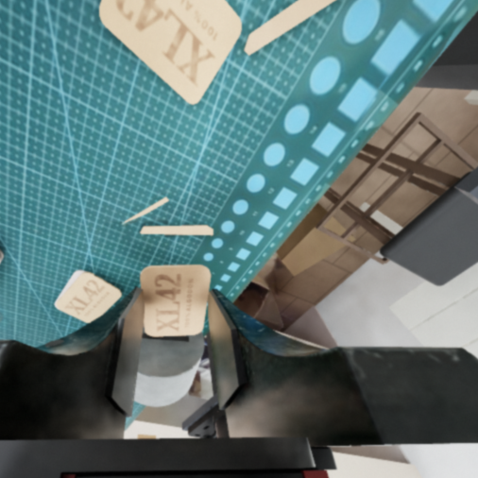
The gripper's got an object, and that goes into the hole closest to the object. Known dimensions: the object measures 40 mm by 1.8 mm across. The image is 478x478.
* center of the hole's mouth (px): [161, 337]
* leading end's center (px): [173, 334]
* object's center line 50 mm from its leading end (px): [175, 278]
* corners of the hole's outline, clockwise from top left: [133, 332], [188, 336], [189, 341], [132, 337]
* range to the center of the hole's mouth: 19.5 cm
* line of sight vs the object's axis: 39°
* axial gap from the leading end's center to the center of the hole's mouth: 1.66 cm
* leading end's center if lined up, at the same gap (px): [163, 322]
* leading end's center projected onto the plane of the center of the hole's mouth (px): [170, 348]
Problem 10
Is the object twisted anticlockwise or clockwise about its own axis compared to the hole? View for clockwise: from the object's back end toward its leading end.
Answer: anticlockwise
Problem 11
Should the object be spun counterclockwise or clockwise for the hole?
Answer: Clockwise
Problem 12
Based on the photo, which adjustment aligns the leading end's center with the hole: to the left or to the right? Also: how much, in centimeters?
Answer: left, 0.87 cm
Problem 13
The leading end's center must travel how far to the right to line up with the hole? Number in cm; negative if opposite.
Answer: -0.87
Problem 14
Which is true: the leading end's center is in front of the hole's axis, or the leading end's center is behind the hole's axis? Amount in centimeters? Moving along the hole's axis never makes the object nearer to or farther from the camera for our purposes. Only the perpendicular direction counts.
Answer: in front, 0.93 cm
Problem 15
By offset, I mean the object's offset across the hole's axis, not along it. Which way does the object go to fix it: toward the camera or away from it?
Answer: Away from the camera, 9.3 mm.
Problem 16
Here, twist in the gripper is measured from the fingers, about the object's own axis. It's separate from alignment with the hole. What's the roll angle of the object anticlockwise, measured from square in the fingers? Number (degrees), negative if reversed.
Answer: 4
